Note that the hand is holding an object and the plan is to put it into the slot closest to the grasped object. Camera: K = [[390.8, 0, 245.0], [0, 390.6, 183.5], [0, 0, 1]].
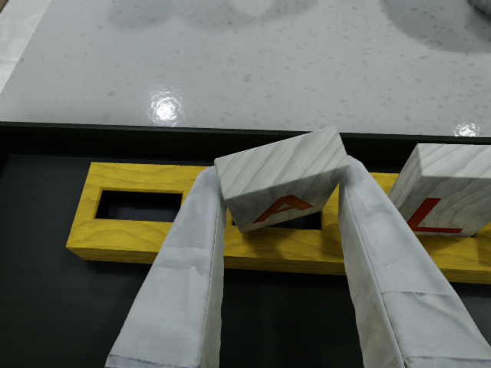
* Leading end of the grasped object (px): [277, 208]
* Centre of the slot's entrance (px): [276, 211]
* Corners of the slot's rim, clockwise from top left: [234, 193], [321, 197], [322, 230], [231, 225]
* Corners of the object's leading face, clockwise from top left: [231, 205], [313, 182], [323, 210], [239, 234]
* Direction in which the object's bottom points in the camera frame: [0.06, 0.27, 0.96]
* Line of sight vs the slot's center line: 24 degrees
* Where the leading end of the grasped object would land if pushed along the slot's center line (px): [276, 212]

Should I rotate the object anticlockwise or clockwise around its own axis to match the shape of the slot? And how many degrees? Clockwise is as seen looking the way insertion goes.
19 degrees clockwise

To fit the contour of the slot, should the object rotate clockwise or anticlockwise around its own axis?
Clockwise

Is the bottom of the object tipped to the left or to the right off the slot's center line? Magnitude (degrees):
1 degree left

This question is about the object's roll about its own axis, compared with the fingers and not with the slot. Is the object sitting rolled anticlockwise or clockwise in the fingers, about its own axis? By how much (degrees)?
15 degrees anticlockwise

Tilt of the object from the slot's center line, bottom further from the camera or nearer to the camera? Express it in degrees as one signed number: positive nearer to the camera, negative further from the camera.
-12
